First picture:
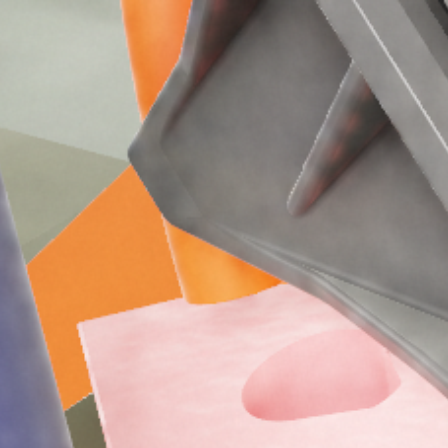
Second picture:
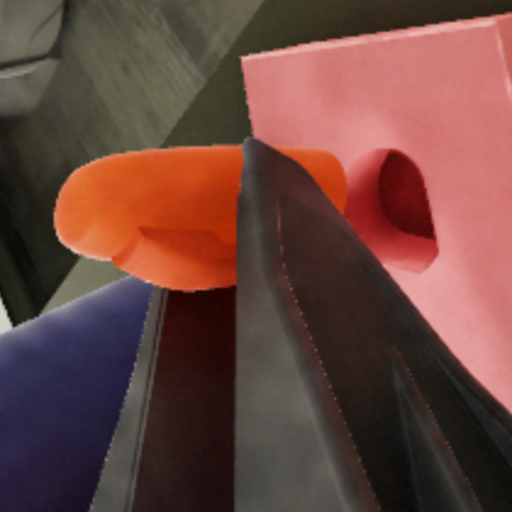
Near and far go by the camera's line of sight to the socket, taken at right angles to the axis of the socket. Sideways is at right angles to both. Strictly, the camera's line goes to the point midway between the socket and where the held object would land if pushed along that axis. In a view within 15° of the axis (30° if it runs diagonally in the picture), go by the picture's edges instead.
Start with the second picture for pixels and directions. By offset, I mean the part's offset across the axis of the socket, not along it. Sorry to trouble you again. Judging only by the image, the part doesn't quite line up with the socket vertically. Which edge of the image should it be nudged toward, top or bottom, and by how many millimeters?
Bottom, 6.2 mm

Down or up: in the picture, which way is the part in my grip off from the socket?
up

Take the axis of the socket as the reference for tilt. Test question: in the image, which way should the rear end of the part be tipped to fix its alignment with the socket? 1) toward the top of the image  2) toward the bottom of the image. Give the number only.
2

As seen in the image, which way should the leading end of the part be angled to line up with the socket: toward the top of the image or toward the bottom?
top

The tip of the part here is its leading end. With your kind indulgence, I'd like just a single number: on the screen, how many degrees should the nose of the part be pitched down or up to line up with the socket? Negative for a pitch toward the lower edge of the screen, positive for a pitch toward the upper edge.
+15°

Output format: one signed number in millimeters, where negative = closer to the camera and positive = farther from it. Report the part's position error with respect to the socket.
4.0

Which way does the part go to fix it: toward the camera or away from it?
Toward the camera, 4.0 mm.

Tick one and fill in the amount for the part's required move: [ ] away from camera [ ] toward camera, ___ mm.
Toward camera, 4.0 mm
